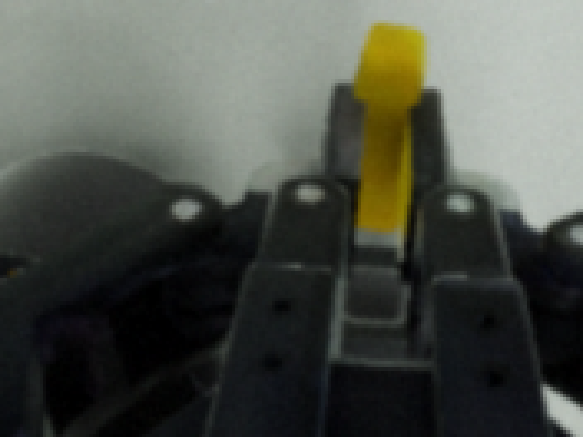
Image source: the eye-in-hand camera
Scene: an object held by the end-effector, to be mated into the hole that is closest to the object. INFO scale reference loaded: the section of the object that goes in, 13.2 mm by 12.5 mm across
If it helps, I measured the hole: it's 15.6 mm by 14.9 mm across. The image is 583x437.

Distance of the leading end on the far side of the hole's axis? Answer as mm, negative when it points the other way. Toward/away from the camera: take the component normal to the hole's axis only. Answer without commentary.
5.7
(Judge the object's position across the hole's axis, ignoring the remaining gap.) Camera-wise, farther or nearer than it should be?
Farther
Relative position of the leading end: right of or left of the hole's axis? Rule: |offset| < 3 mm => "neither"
neither
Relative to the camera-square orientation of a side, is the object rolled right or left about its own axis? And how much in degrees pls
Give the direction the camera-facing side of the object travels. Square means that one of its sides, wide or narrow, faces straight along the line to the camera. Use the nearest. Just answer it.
6.0 degrees left
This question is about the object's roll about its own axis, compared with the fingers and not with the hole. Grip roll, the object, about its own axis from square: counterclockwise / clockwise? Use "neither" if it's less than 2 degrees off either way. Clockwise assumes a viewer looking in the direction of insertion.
Clockwise
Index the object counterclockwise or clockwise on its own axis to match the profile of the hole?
Counterclockwise
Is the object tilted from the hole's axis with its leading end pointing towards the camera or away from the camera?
Away
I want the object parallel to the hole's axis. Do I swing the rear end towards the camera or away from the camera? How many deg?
2.4 degrees away
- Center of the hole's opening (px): [372, 295]
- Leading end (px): [376, 217]
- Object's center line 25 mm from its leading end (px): [383, 144]
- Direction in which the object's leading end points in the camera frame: [-0.08, 0.62, 0.78]
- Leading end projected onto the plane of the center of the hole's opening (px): [371, 276]
